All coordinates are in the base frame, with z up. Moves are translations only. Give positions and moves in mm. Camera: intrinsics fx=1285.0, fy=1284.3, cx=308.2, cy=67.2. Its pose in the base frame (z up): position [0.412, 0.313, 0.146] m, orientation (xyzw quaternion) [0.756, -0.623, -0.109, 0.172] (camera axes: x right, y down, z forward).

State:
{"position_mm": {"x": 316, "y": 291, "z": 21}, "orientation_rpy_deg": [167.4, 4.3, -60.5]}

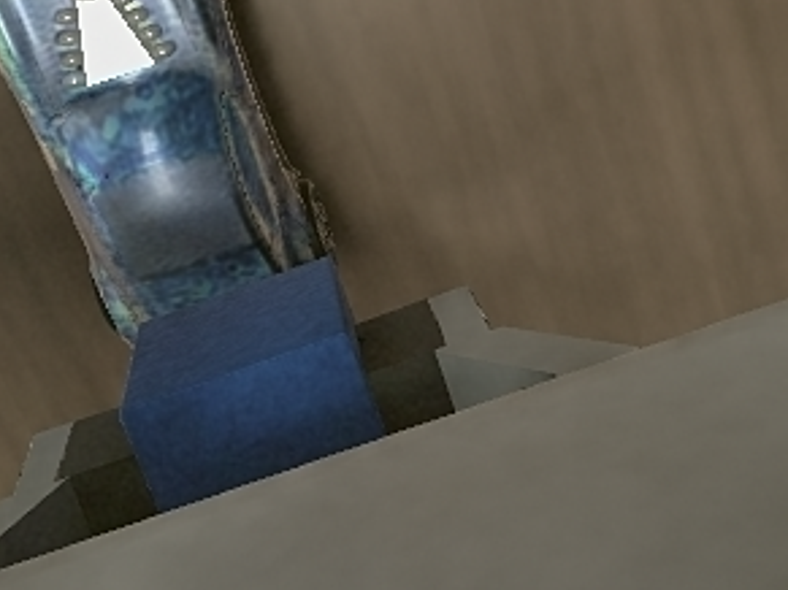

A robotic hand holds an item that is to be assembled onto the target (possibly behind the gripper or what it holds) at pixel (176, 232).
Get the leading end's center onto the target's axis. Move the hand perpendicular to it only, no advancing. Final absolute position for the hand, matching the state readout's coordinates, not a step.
{"x": 325, "y": 305, "z": 21}

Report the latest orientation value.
[167.4, 4.3, -60.5]

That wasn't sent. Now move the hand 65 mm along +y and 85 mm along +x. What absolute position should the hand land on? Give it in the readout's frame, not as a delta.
{"x": 401, "y": 356, "z": 21}
